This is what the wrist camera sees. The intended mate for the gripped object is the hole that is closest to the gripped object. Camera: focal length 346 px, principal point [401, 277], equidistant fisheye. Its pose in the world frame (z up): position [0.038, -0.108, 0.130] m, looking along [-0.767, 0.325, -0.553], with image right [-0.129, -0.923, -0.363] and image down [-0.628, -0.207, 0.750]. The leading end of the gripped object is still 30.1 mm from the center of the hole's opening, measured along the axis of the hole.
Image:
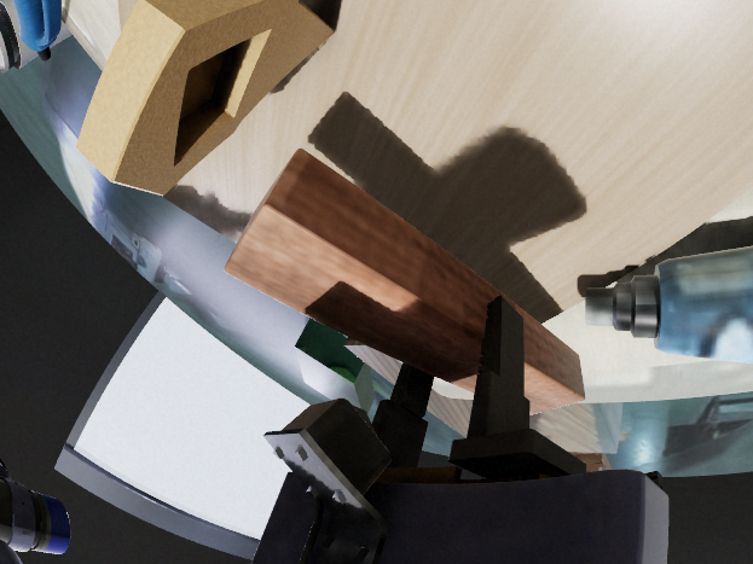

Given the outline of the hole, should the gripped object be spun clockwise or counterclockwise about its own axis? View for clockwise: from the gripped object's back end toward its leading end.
counterclockwise

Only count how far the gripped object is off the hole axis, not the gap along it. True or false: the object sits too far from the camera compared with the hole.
True

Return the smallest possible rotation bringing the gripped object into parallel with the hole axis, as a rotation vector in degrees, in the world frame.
[-7, 7, 3]

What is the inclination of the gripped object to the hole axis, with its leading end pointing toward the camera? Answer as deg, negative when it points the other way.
8

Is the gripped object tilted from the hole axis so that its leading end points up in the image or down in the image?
down

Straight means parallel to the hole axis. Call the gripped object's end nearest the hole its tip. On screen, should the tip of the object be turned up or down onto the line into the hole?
up

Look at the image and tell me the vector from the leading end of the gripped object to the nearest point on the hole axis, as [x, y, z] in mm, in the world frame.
[16.0, -17.1, -6.0]

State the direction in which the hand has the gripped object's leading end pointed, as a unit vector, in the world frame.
[0.75, 0.64, 0.18]

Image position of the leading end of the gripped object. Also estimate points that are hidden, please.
[257, 209]

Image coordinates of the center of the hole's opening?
[216, 98]

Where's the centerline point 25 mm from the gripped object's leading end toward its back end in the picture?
[319, 247]

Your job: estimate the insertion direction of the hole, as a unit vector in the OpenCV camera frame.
[-0.72, -0.60, -0.34]

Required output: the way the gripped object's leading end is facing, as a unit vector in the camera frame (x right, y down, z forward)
[-0.75, -0.47, -0.47]

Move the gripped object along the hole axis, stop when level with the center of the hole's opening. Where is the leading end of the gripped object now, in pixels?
[192, 155]

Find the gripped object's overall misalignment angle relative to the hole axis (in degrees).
11
